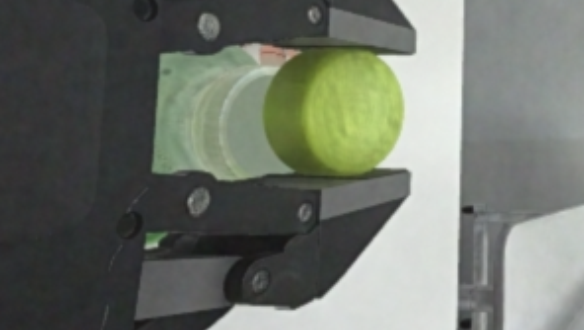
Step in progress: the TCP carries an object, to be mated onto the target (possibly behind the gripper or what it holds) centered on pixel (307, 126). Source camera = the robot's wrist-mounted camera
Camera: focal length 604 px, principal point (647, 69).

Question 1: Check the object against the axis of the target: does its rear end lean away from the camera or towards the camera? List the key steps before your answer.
If it were straight, the object would be seen about 49° from end-on
It's seen about 39° from end-on
Its rear end leans 49 - 39 = 10° towards the camera, so its leading end points away from the camera
=> Towards

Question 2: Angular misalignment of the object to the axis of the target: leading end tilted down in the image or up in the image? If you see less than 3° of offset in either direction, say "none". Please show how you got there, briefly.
Leading end at (324, 111)
10 mm back along its center line: (354, 111)
If it were straight, that would be at (360, 110)
The difference has a component of 0.7 px down in the image
At about 4.26 px/mm, that's 0.7 / 4.26 = 0.2 mm
Its rear end leans asin(0.2 / 10) = 1° that way, so its leading end points up in the image
=> none

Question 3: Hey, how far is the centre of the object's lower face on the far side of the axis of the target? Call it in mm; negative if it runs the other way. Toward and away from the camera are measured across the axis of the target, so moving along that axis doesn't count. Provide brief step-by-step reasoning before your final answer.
Leading end at (324, 111), target at (307, 126)
Gap along the axis ≈ 6.5 mm
Pushed straight on, it lands at (301, 112)
Its miss has a component of 6.5 px towards the camera
Scale that way ≈ 3.16 px/mm
Offset = 6.5 / 3.16 = 2.1 mm
=> -2.1

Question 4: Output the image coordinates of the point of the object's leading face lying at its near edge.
(261, 111)

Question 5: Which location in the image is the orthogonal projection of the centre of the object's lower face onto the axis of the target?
(330, 125)
